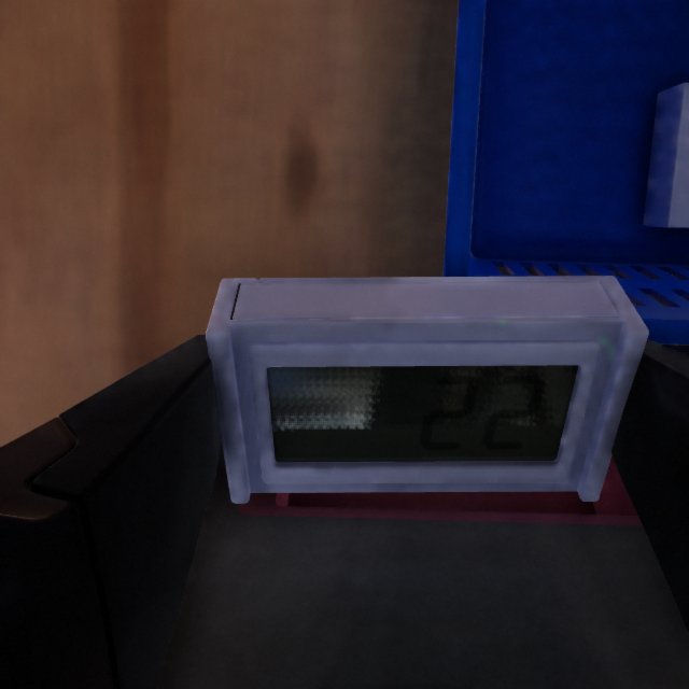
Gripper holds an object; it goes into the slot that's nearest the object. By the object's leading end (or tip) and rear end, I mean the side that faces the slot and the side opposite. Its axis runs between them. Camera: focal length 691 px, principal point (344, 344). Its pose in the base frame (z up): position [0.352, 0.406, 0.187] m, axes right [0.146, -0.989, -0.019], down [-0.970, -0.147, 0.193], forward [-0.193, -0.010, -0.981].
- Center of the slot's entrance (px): (453, 464)
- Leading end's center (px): (411, 470)
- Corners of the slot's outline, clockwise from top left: (285, 419), (614, 427), (644, 515), (274, 505)
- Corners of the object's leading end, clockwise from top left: (241, 440), (574, 438), (599, 503), (230, 505)
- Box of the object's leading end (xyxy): [230, 438, 599, 505]
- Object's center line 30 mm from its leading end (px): (421, 320)
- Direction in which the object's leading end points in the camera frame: [0.01, 0.81, 0.58]
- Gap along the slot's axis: 8 mm
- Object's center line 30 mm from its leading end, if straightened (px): (426, 336)
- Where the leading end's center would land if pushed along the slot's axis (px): (407, 498)
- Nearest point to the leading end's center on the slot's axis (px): (458, 435)
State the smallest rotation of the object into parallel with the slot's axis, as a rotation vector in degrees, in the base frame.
[1, -6, -1]
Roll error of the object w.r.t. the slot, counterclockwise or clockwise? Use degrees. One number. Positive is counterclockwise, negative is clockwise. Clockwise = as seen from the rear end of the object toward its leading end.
2
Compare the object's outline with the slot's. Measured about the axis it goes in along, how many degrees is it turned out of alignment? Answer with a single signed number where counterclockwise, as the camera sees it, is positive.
+2 degrees
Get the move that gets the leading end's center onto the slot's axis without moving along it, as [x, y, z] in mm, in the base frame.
[5.1, -8.1, -6.7]
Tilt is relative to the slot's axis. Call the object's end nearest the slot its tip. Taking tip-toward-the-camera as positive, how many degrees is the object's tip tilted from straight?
6 degrees
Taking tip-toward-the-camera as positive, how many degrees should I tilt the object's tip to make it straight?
-6 degrees
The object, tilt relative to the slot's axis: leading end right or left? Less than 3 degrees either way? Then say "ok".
ok
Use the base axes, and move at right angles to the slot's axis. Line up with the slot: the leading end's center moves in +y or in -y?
-y
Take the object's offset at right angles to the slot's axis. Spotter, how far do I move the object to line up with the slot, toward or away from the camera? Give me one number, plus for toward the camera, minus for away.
-9 mm
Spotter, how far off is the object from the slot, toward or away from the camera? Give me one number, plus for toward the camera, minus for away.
+9 mm
